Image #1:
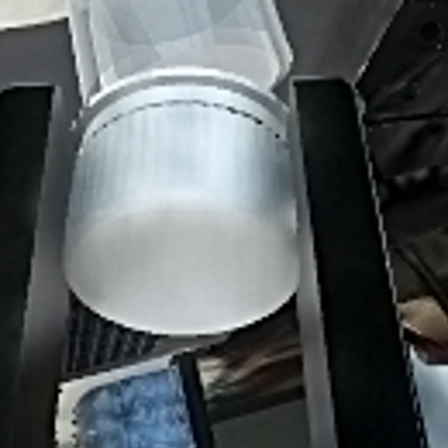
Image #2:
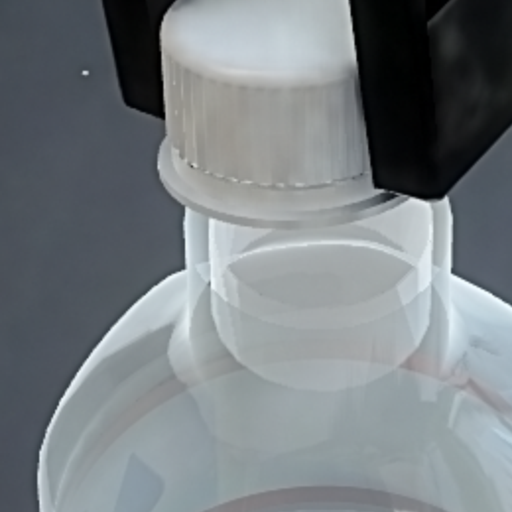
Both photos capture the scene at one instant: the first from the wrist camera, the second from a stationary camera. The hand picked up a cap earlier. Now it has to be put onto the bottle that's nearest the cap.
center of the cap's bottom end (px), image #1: x=185, y=145
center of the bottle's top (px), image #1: x=195, y=91
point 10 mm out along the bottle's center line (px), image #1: x=216, y=168
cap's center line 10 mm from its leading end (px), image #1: x=184, y=219
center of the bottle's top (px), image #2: x=321, y=220
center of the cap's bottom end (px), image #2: x=298, y=165
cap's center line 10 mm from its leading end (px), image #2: x=294, y=74
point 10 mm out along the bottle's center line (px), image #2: x=321, y=155
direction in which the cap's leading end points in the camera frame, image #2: [0.03, 0.87, 0.49]
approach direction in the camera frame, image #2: [-0.03, 0.62, 0.78]
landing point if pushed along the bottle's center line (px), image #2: x=298, y=206
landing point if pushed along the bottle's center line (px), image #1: x=173, y=96
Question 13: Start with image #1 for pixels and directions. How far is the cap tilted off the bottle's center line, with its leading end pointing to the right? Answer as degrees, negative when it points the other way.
12.0
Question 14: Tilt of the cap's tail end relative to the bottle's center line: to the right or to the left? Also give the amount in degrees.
left, 12.0 deg
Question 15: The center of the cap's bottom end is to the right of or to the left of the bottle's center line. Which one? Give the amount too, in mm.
left, 2.8 mm
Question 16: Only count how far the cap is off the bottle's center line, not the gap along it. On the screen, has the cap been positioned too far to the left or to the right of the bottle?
It has been positioned too far to the left.
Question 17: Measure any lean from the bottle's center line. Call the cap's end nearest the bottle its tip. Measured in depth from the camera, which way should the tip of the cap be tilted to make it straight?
Toward the camera
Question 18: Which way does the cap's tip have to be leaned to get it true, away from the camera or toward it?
Toward
